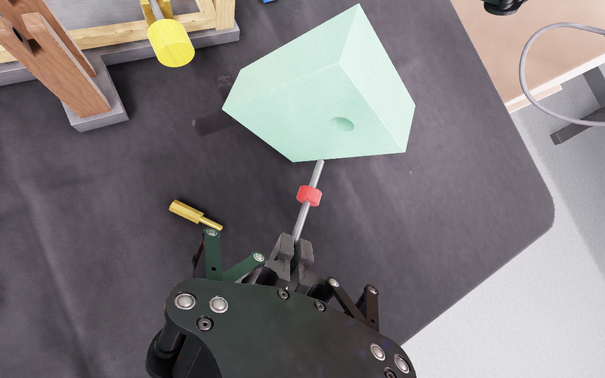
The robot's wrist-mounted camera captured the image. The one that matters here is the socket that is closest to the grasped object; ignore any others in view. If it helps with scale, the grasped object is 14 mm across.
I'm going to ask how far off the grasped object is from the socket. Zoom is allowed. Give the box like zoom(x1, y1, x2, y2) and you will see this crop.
zoom(230, 90, 400, 260)
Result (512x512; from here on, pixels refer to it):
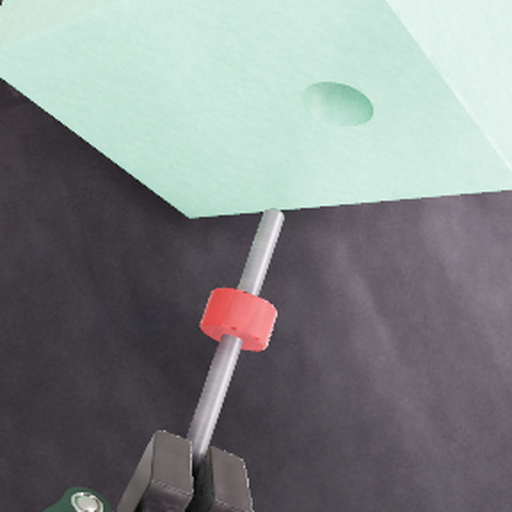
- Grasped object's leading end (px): [275, 210]
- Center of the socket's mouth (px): [337, 105]
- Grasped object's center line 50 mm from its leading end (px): [198, 438]
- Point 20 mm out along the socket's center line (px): [313, 180]
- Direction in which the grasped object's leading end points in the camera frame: [0.32, -0.91, 0.28]
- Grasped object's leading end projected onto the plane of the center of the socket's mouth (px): [315, 85]
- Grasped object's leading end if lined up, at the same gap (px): [299, 228]
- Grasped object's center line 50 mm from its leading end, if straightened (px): [201, 439]

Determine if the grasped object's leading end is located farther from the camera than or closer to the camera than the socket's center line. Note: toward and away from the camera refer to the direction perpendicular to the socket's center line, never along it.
Closer

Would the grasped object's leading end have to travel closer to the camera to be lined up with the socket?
No
